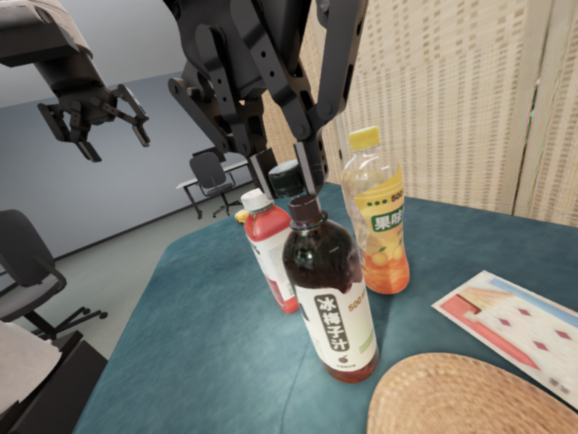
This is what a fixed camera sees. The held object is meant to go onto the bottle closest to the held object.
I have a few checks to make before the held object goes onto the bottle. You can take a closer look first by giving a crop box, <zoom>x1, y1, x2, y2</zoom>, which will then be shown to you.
<zoom>260, 140, 360, 240</zoom>
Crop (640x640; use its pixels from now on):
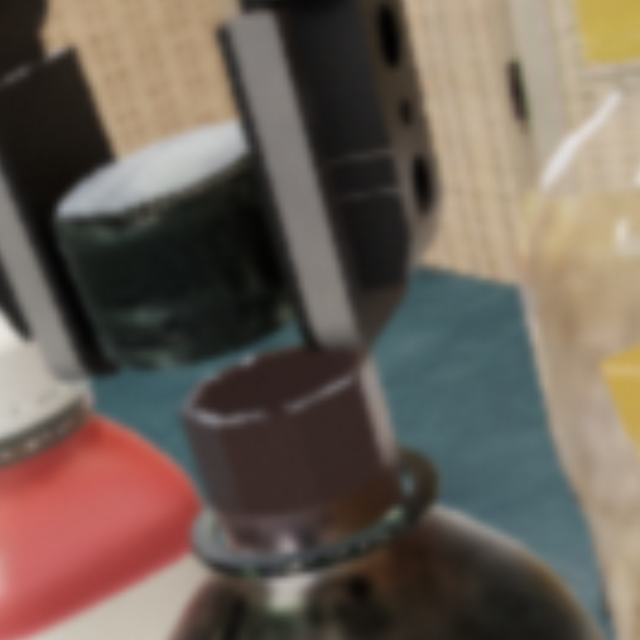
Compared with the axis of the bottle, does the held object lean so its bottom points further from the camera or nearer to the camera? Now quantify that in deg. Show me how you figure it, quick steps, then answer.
If it were straight, the held object would be seen about 75° from end-on
It's seen about 69° from end-on
Its upper end leans 75 - 69 = 6° nearer to the camera, so its bottom points further from the camera
Answer: further, 6 degrees
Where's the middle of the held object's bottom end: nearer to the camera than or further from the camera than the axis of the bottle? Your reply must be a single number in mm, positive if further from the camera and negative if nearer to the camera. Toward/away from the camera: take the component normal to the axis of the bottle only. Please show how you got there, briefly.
Bottom at [216, 310], bottle at [274, 379]
Gap along the axis ≈ 8.3 mm
Pushed straight on, it lands at [236, 371]
Its miss has a component of 18.4 px further from the camera
Scale that way ≈ 2.58 px/mm
Offset = 18.4 / 2.58 = 7.1 mm
Answer: 7.1
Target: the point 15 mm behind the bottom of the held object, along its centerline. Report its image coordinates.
[174, 196]
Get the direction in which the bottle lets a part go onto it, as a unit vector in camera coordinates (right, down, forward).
[0.30, 0.87, 0.38]
